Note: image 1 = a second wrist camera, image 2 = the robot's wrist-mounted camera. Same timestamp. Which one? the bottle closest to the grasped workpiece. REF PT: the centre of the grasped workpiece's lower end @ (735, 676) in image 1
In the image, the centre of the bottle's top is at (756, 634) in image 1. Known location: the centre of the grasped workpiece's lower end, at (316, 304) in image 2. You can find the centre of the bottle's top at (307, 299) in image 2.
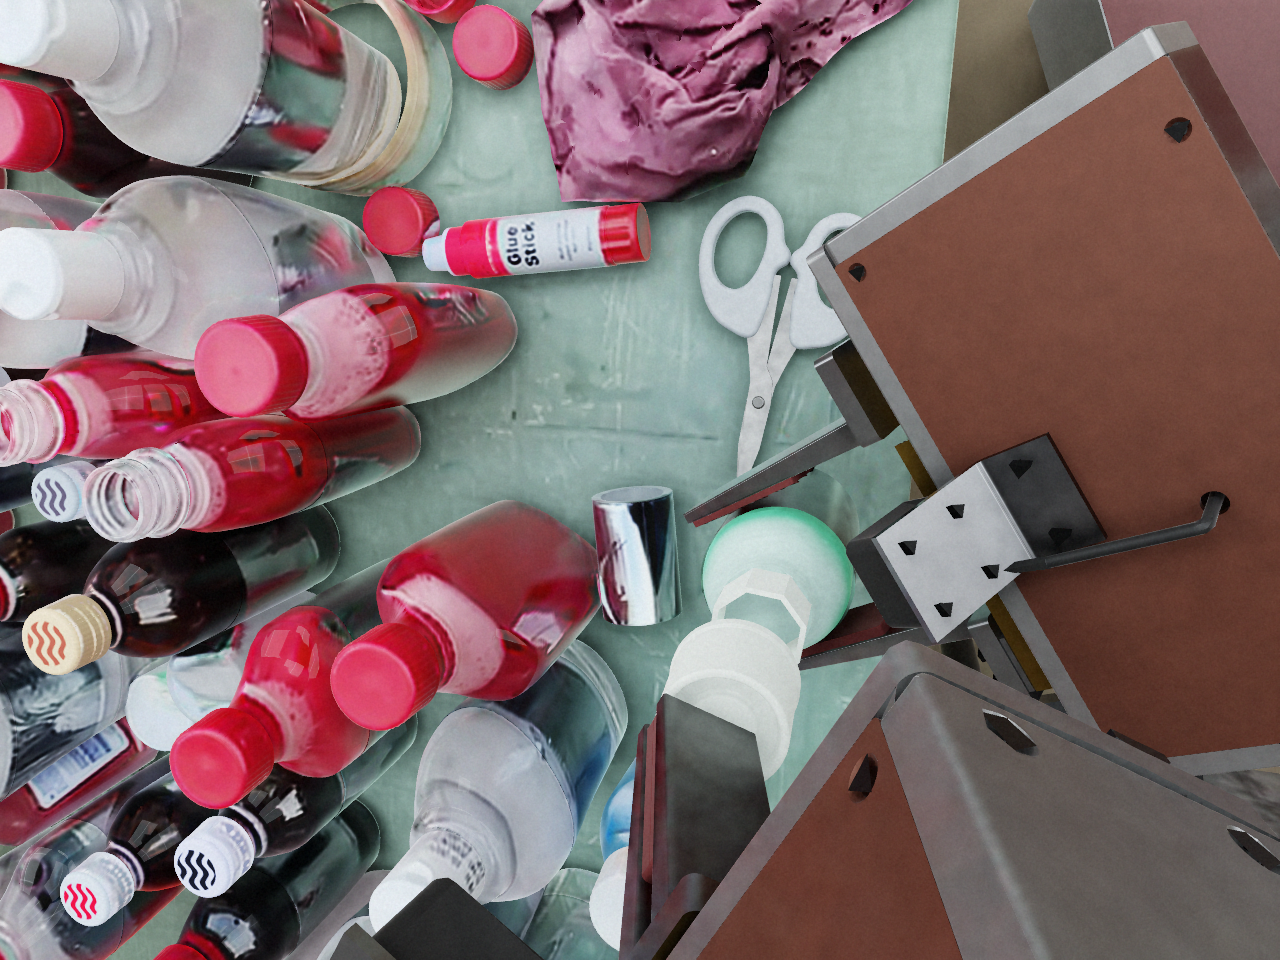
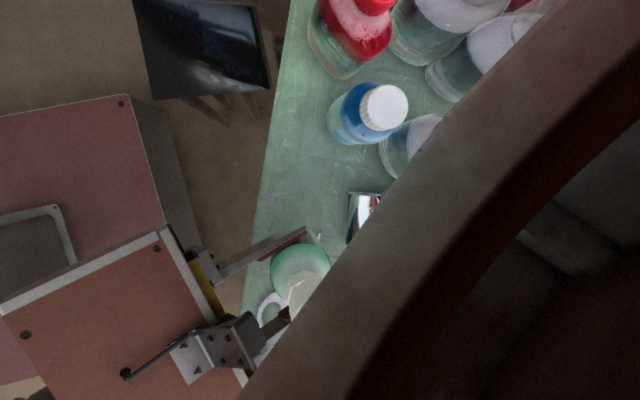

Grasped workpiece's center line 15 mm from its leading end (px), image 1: (727, 706)
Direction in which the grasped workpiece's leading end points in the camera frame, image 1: [0.22, -0.26, 0.94]
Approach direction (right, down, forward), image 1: [0.25, -0.20, 0.95]
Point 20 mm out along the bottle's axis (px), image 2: (311, 313)
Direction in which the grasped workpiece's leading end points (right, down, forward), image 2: [-0.12, -0.06, 0.99]
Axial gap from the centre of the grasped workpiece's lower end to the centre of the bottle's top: 17.0 mm
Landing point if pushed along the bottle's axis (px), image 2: (313, 292)
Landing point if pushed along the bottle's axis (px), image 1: (745, 649)
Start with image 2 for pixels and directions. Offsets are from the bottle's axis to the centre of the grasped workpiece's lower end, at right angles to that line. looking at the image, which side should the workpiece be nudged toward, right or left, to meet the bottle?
left
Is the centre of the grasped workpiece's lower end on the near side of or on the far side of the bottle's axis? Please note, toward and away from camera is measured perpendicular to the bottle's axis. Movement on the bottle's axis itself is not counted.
Near side
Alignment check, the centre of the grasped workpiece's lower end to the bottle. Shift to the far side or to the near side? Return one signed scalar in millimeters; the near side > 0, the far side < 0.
-3.1
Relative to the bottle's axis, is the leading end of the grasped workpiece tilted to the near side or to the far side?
Far side
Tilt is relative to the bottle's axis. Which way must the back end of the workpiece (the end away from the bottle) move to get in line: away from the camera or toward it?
Away from the camera
